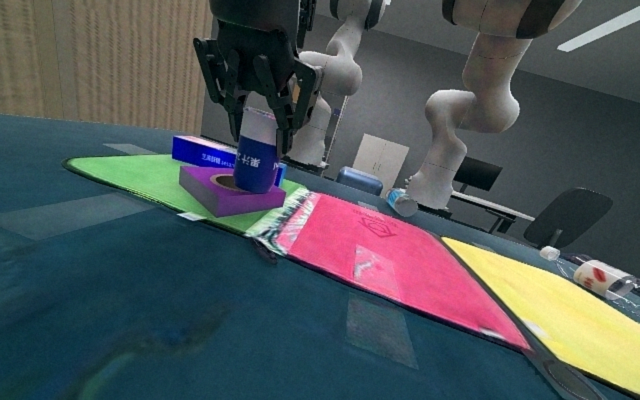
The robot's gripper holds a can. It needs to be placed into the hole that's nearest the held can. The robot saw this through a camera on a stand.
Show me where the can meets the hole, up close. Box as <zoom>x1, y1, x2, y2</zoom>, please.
<zoom>170, 80, 330, 240</zoom>
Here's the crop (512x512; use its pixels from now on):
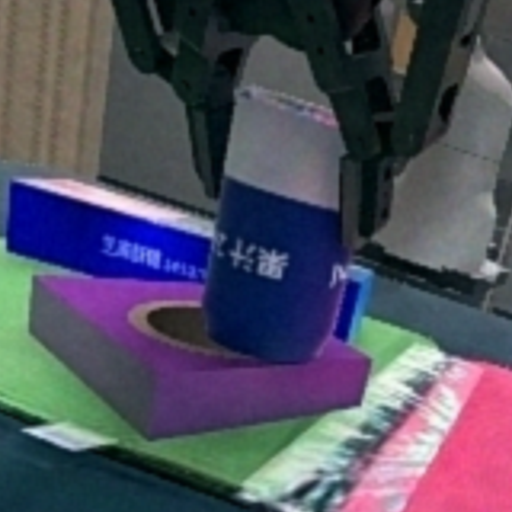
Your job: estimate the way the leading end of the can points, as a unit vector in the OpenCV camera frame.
[-0.29, 0.91, 0.29]
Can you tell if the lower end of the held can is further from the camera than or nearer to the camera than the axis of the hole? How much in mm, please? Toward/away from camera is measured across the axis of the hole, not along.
Can't tell exactly from this view: somewhere between 23.0 mm nearer and 3.0 mm nearer. I'd look again from closer, or from another side.
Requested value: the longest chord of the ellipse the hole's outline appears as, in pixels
142 px
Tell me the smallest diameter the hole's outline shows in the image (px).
41 px
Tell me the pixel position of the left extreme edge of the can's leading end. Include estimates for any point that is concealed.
(206, 329)
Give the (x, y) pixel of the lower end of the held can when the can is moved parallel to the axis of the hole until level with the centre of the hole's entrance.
(264, 345)
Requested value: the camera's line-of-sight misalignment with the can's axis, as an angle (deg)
72°
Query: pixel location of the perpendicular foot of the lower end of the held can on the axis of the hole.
(220, 323)
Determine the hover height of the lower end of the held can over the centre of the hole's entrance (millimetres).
2.3 mm
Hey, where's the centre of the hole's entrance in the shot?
(219, 328)
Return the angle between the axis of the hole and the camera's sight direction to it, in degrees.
72°
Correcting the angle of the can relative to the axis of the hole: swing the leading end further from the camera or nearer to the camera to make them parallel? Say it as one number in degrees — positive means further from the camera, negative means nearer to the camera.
0
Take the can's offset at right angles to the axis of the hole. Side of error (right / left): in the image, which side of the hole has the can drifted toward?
Right
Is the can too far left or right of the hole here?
right
